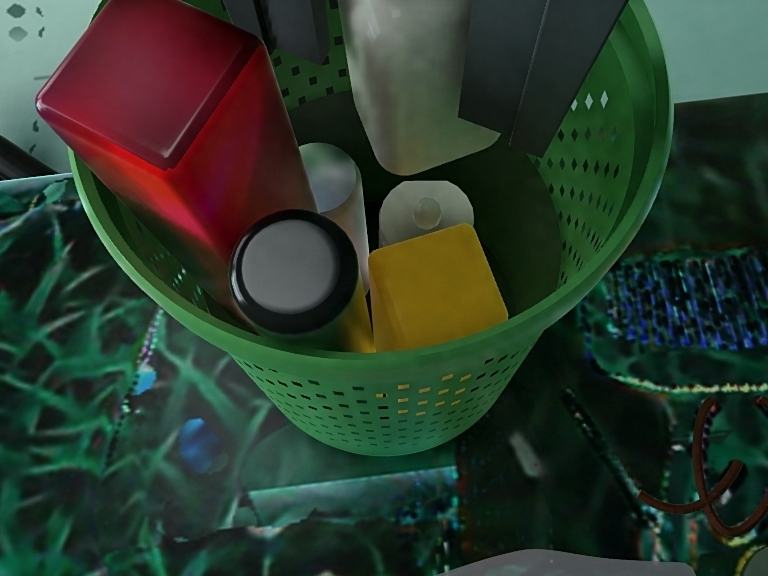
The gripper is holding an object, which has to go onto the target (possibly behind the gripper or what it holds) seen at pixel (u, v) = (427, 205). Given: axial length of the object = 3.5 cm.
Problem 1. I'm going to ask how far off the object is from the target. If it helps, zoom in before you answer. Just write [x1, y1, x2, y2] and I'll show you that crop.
[230, 0, 630, 400]
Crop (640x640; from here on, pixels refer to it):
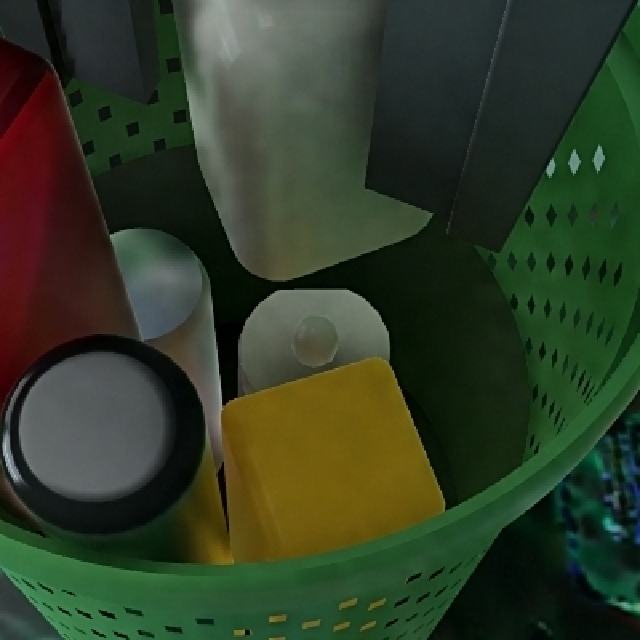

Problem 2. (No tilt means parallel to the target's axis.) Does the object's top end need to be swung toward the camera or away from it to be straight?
The top end needs to be swung away from the camera.

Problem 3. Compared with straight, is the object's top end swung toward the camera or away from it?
The top end is swung toward the camera.

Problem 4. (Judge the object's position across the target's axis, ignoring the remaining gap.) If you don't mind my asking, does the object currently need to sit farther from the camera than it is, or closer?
farther

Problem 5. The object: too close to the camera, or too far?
Too close

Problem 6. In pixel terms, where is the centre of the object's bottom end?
[315, 176]

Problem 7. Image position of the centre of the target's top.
[316, 328]

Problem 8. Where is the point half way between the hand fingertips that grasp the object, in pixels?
[304, 36]

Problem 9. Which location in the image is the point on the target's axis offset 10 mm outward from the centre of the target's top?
[319, 291]

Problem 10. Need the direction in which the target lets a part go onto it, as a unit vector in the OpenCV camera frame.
[0.02, 0.35, 0.94]

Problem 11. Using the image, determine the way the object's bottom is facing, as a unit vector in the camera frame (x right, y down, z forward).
[0.06, 0.28, 0.96]

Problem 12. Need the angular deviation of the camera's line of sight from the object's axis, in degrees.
30

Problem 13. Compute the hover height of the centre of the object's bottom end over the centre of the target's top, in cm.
3.65

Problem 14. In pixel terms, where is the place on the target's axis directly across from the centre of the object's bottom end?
[328, 165]

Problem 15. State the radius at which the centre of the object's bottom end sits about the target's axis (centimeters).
0.18
